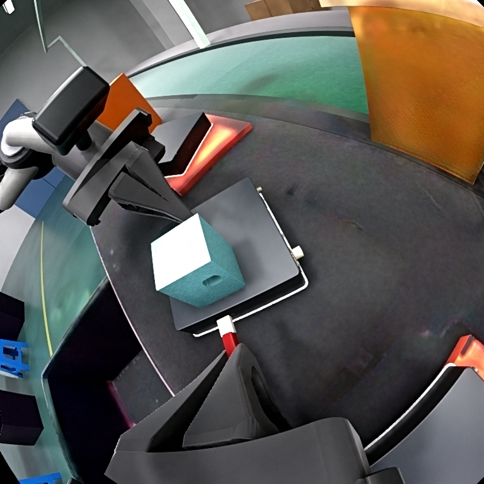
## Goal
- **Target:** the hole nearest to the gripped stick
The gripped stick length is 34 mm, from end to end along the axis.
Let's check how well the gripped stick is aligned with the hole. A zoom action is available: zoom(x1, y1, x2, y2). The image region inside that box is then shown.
zoom(160, 260, 270, 370)
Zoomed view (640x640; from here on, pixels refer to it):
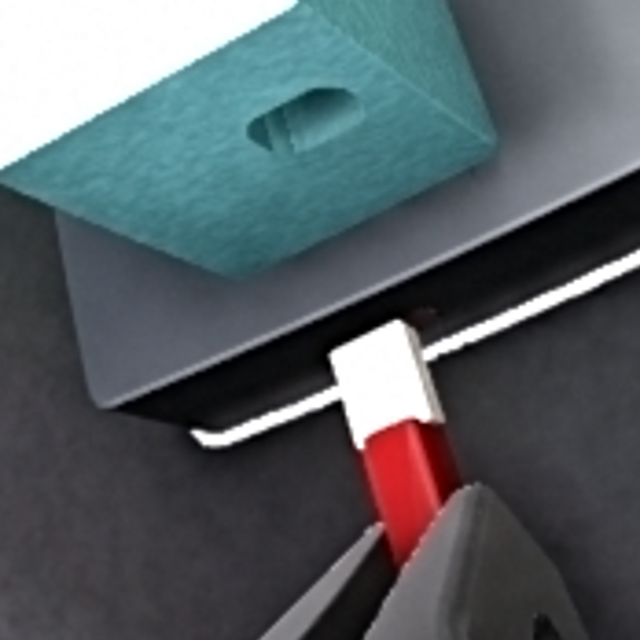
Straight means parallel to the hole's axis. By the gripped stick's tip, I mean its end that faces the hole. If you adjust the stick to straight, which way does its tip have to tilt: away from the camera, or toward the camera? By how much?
Toward the camera, 5 degrees
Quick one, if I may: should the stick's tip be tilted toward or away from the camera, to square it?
Toward
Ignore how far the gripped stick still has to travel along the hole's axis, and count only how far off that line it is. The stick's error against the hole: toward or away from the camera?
Away
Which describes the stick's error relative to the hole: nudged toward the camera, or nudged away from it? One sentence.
It's nudged away from the camera.
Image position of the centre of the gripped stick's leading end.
[373, 340]
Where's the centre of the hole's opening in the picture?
[307, 121]
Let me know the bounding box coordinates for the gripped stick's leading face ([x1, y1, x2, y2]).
[330, 319, 416, 360]
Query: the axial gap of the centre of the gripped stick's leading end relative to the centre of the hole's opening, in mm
23 mm
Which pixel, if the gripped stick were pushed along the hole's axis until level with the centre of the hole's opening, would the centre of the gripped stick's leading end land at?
[312, 138]
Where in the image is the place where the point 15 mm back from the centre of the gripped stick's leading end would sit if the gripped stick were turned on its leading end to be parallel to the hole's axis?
[418, 482]
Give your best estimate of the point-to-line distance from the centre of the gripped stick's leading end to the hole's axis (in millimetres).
4 mm
